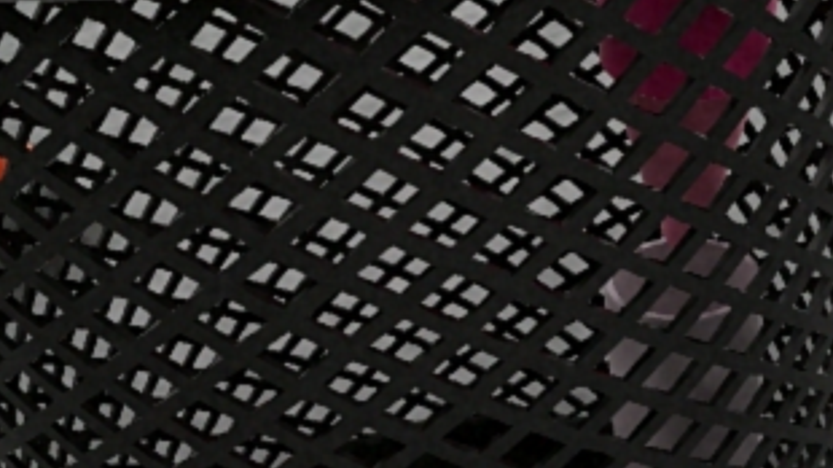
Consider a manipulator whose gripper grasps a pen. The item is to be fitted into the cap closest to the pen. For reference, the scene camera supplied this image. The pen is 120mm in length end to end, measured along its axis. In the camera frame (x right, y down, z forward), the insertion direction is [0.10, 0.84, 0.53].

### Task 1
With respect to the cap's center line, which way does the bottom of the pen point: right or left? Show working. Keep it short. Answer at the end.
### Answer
Bottom at (681, 242)
20 mm back along its center line: (684, 77)
If it were straight, that would be at (675, 59)
The difference has a component of 9.0 px right
At about 10.89 px/mm, that's 9.0 / 10.89 = 0.8 mm
Its top leans asin(0.8 / 20) = 2° that way, so its bottom points left
Answer: Left
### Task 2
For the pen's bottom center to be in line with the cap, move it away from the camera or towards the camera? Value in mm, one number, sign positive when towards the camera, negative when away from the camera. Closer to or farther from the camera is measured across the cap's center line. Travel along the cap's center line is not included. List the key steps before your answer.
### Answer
Bottom at (681, 242), cap at (682, 276)
Gap along the axis ≈ 4.0 mm
Pushed straight in, it lands at (683, 275)
Its miss has a component of 0.8 px away from the camera
Scale that way ≈ 5.21 px/mm
Offset = 0.8 / 5.21 = 0.2 mm
Answer: 0.2
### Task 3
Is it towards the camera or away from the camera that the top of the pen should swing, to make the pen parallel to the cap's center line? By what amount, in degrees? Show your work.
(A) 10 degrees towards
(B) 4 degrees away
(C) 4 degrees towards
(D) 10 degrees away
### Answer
If it were straight, the pen would be seen about 59° from end-on
It's seen about 49° from end-on
Its top leans 59 - 49 = 10° towards the camera, so its bottom points away from the camera
Answer: D
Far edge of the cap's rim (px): (680, 240)
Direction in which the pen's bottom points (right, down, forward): [0.07, 0.73, 0.68]
